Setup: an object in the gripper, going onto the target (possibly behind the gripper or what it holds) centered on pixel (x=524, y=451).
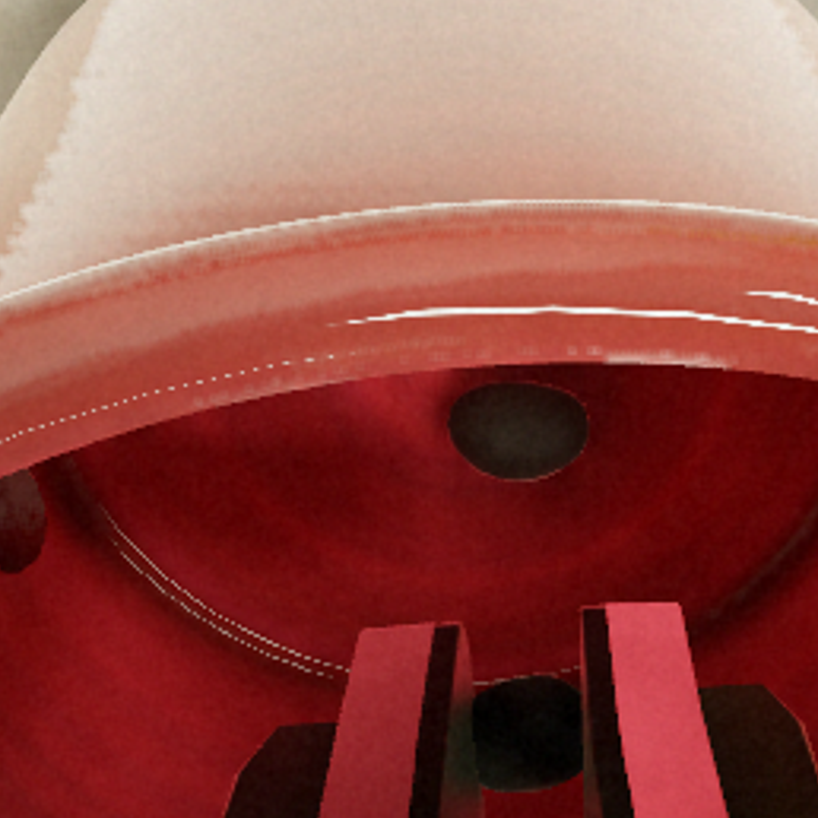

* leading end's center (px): (526, 715)
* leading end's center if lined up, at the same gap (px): (558, 688)
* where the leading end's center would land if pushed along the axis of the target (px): (498, 476)
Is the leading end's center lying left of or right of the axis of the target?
left
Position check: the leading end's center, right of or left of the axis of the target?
left
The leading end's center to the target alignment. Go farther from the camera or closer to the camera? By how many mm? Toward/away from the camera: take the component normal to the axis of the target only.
2.1 mm closer
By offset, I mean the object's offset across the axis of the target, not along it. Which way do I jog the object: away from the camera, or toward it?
toward
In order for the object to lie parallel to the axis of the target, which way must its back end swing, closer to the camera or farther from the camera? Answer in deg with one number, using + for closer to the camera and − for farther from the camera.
2
